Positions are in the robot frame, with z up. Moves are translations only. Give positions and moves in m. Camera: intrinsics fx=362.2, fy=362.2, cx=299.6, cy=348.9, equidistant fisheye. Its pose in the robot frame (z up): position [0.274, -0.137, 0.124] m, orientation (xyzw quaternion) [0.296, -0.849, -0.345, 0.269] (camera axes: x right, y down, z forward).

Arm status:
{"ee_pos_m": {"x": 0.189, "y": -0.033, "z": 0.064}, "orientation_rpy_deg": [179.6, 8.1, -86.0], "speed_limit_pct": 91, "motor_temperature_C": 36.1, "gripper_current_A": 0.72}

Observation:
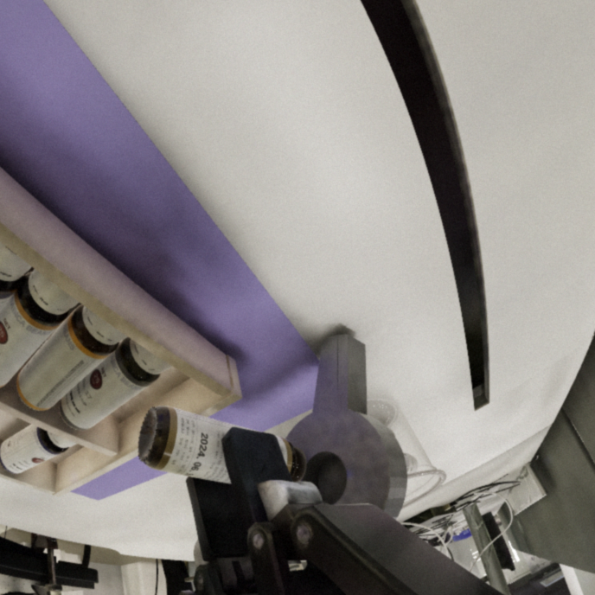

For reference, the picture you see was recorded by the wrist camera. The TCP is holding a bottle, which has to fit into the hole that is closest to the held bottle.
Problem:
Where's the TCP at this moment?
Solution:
{"x": 0.189, "y": -0.033, "z": 0.064}
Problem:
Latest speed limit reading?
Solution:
91%
